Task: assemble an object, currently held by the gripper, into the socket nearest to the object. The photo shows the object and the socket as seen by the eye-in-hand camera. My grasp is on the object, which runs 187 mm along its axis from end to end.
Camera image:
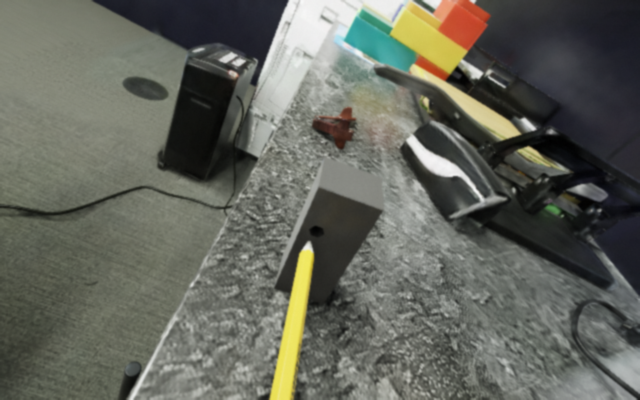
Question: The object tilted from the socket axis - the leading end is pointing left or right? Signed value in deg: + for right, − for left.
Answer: -0.6
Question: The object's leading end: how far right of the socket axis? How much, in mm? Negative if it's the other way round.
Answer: -2.9
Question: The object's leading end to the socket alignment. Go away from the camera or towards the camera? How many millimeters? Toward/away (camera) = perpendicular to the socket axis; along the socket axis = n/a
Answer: towards, 3.7 mm
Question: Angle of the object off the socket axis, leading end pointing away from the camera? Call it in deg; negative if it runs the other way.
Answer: 5.4
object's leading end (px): (309, 241)
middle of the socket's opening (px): (316, 231)
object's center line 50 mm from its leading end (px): (295, 320)
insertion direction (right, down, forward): [0.11, -0.59, 0.80]
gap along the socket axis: 4.8 mm
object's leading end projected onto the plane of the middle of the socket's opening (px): (310, 235)
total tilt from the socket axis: 5.4°
